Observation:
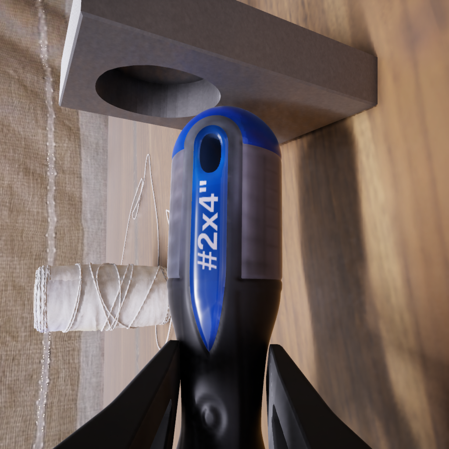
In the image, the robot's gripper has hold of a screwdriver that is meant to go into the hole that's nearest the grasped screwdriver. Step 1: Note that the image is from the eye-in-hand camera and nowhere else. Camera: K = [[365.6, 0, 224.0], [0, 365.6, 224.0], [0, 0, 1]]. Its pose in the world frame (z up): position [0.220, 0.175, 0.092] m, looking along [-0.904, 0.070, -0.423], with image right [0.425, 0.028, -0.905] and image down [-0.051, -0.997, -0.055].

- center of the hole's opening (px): (159, 95)
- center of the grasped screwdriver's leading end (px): (227, 114)
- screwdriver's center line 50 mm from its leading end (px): (224, 271)
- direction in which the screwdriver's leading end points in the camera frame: [0.02, -0.98, 0.17]
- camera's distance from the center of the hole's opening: 12.3 cm
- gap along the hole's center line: 4.3 mm
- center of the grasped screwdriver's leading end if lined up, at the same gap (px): (158, 109)
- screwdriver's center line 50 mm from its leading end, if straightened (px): (222, 271)

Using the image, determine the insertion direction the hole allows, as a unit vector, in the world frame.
[0.00, 1.00, 0.00]

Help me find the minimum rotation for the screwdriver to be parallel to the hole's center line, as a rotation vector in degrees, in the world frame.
[2, 0, -6]

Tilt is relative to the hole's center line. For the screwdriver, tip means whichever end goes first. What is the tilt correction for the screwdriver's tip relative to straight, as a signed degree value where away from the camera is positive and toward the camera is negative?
-6°

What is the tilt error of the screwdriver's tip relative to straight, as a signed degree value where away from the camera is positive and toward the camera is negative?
+6°

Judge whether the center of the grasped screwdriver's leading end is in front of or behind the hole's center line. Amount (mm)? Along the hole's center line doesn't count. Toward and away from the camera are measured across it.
behind, 0.6 mm

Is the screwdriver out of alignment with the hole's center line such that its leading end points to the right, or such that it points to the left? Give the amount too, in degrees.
0 deg

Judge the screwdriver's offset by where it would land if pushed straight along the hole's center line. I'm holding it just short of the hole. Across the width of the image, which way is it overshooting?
To the right.

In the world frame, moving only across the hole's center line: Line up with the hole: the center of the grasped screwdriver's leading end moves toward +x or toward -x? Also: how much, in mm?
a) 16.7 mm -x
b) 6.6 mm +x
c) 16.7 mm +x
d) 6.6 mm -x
d
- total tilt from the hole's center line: 6 deg
